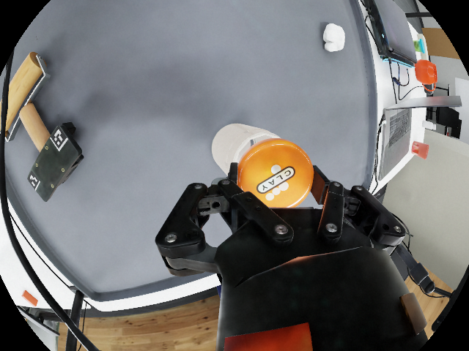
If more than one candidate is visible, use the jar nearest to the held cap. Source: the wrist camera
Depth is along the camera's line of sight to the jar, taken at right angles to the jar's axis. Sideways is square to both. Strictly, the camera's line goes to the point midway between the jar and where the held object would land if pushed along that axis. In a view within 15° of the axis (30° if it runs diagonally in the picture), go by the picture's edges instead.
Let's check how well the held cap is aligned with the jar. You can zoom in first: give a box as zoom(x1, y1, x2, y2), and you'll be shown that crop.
zoom(190, 120, 330, 260)
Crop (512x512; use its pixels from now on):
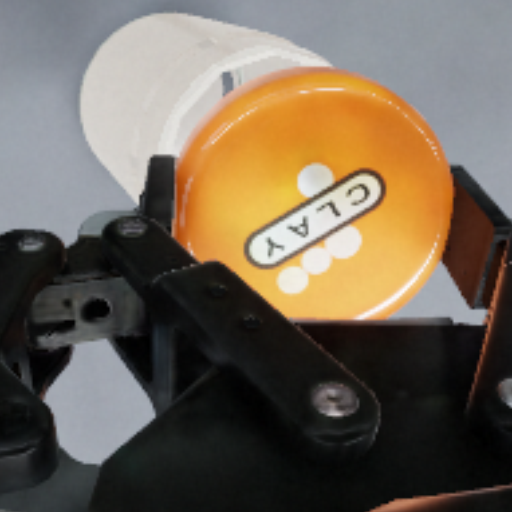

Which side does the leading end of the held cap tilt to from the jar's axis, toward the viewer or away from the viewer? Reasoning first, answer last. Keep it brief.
Leading end at (309, 202)
10 mm back along its center line: (315, 217)
If it were straight, that would be at (330, 217)
The difference has a component of 9.8 px toward the viewer
At about 3.03 px/mm, that's 9.8 / 3.03 = 3.2 mm
Its tail end leans asin(3.2 / 10) = 19° that way, so its leading end points away from the viewer
Answer: Away

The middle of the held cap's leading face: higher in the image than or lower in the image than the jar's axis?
Lower

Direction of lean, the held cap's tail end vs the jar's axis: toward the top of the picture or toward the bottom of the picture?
Down

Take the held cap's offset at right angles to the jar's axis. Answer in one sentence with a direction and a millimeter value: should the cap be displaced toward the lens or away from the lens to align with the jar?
It should be displaced 4.4 mm toward the lens.

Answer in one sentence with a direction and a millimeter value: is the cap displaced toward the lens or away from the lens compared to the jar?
It is displaced 4.4 mm away from the lens.
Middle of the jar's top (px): (269, 163)
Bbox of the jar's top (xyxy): [161, 50, 361, 267]
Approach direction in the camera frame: [-0.34, -0.35, 0.87]
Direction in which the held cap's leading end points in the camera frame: [0.04, -0.36, 0.93]
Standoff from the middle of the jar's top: 18.9 mm
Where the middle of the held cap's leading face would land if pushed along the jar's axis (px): (274, 179)
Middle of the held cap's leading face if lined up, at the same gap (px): (304, 185)
